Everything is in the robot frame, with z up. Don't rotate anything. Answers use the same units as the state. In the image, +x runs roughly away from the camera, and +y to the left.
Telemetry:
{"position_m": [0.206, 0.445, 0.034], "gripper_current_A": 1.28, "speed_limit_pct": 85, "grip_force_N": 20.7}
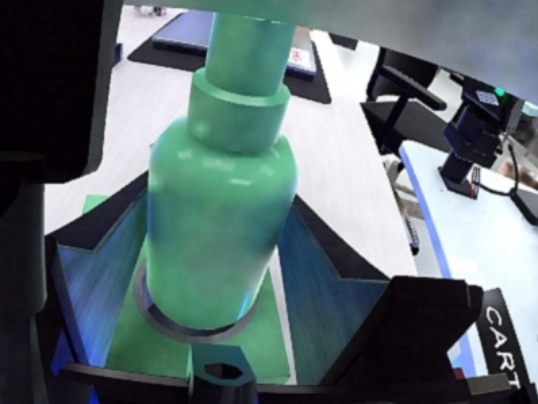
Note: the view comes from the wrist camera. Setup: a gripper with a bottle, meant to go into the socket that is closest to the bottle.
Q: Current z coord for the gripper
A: 0.034 m
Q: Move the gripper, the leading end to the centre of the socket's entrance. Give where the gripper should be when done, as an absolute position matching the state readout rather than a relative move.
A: [0.206, 0.447, 0.031]
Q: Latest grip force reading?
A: 20.7 N
